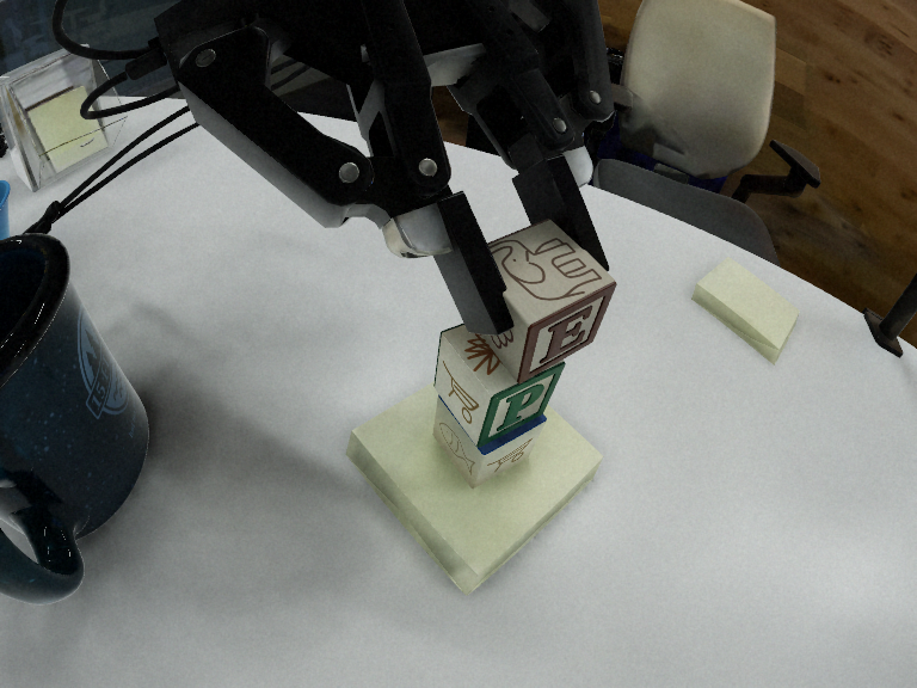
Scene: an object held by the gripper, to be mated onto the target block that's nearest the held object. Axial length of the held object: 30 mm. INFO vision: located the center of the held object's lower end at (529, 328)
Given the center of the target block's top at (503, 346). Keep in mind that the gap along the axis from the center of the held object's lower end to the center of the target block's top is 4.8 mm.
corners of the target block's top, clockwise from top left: (439, 330), (512, 304), (567, 362), (492, 398)
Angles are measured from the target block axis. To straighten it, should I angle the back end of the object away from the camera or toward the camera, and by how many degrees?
Away from the camera, 12 degrees
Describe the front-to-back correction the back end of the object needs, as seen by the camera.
Leaning away from the camera
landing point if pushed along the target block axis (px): (526, 339)
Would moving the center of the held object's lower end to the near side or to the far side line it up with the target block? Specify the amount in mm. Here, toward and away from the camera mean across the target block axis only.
near side, 6.3 mm
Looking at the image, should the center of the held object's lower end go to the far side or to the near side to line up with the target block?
near side
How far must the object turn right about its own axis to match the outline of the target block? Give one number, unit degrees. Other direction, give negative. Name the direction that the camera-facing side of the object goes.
2
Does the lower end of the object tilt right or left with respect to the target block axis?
right
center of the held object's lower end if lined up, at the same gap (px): (506, 336)
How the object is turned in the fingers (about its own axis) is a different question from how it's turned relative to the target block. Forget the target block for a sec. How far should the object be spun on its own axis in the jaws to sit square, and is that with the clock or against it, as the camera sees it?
2 degrees against the clock
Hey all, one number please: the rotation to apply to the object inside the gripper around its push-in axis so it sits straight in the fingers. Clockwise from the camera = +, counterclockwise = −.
-2°
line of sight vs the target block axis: 45°
